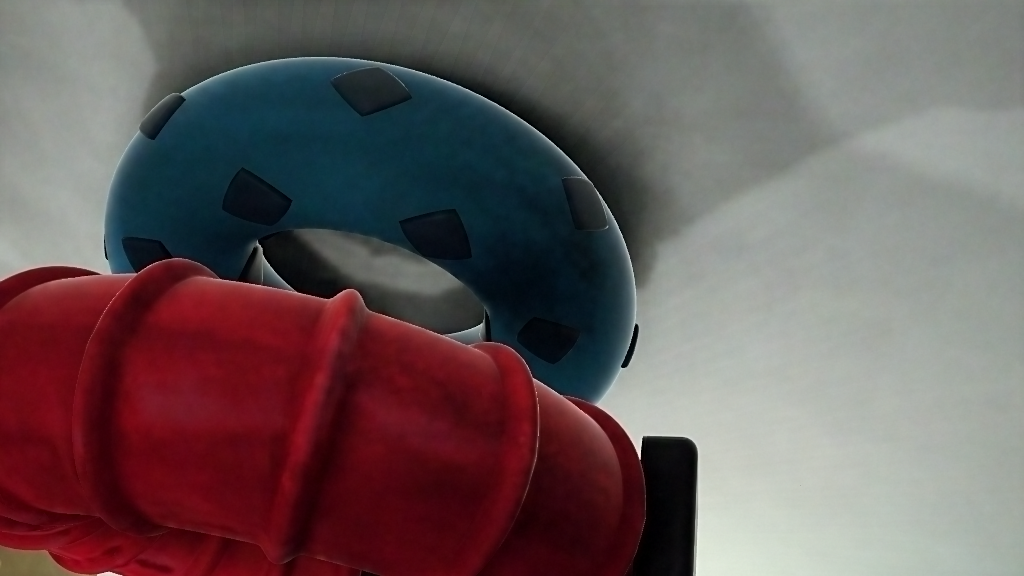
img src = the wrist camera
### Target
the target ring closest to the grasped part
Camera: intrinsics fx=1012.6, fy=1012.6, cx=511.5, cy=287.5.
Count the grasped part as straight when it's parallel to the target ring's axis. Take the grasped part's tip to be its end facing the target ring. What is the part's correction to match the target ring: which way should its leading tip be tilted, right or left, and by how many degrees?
Right, 3 degrees
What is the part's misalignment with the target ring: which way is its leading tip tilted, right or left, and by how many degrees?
Left, 3 degrees
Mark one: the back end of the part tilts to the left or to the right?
right
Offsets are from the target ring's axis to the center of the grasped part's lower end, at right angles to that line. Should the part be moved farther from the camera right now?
Yes
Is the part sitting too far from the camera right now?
No
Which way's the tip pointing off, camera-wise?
Toward the camera.
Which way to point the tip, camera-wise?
Away from the camera.
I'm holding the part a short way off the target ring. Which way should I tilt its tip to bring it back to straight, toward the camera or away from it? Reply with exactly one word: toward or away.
away
